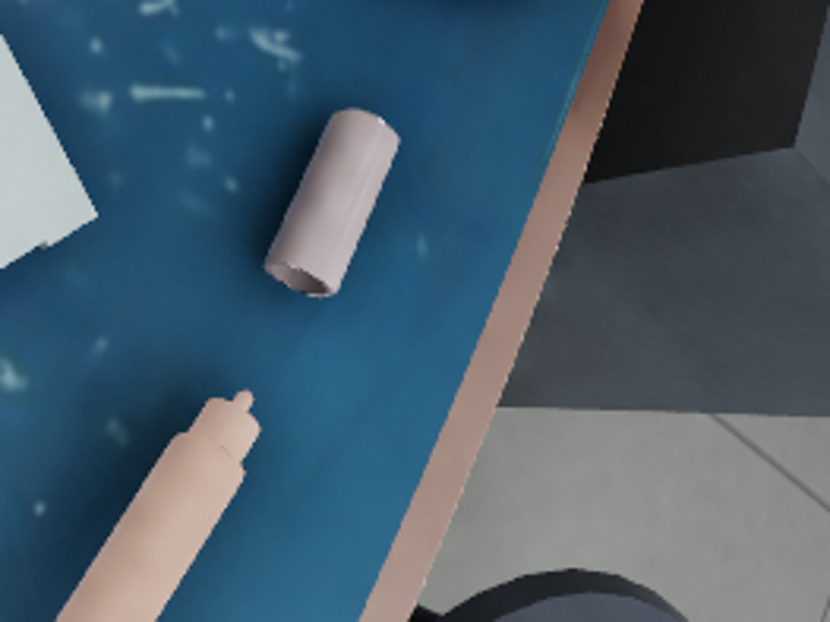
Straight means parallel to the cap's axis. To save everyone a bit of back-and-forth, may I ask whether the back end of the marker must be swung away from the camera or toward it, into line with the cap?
Away
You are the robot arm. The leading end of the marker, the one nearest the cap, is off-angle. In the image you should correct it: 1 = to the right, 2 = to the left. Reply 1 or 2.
2
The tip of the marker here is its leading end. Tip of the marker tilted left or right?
Right
